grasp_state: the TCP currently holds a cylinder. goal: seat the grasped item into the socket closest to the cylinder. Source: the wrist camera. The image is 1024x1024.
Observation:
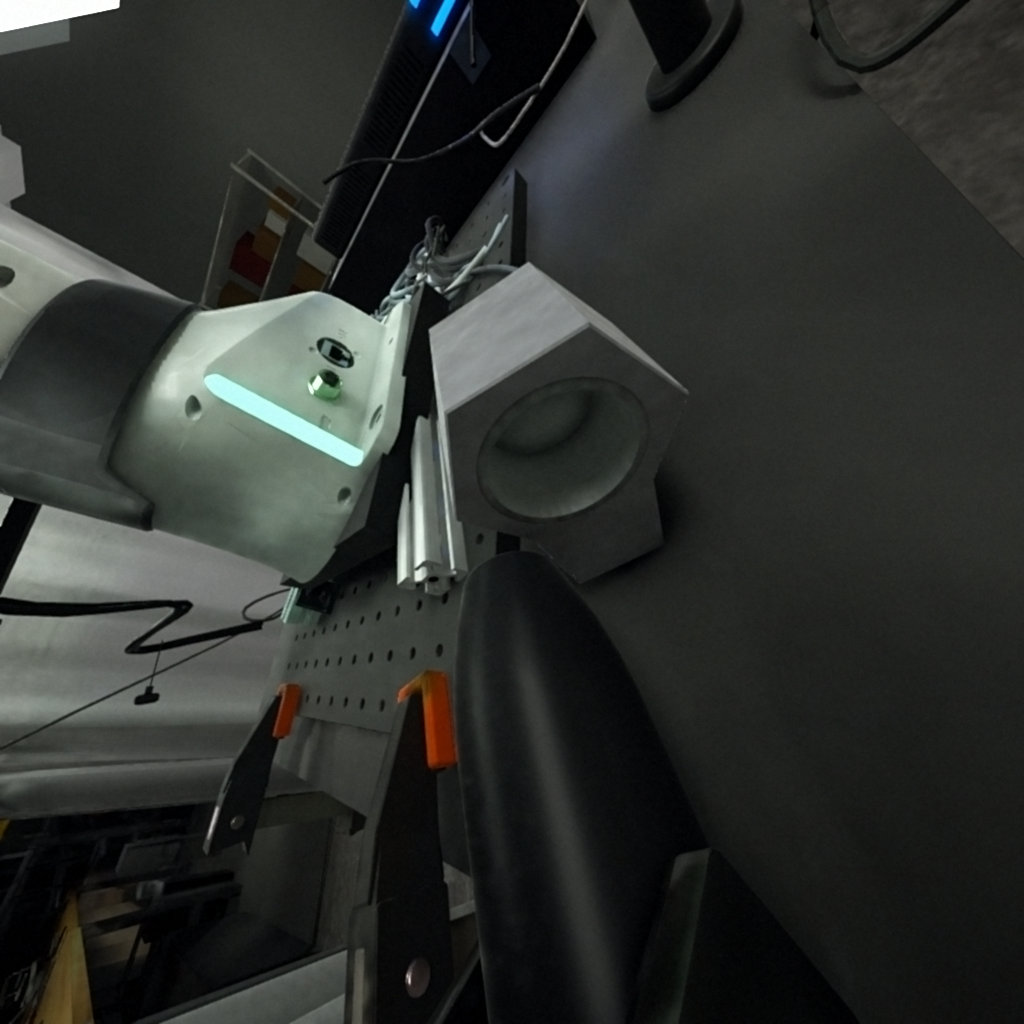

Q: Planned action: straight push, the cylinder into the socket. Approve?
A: Not yet. Shift the cylinder 23 mm to the right and 22 mm nearer to the camera. Then guide it straight in.
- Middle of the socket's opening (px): [564, 462]
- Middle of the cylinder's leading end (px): [509, 576]
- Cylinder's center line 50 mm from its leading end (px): [573, 803]
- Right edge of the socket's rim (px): [640, 434]
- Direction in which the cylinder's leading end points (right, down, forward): [-0.24, -0.71, 0.66]
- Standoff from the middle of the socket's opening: 11 mm
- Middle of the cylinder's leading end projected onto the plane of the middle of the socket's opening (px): [500, 544]
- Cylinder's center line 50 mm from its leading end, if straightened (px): [568, 804]
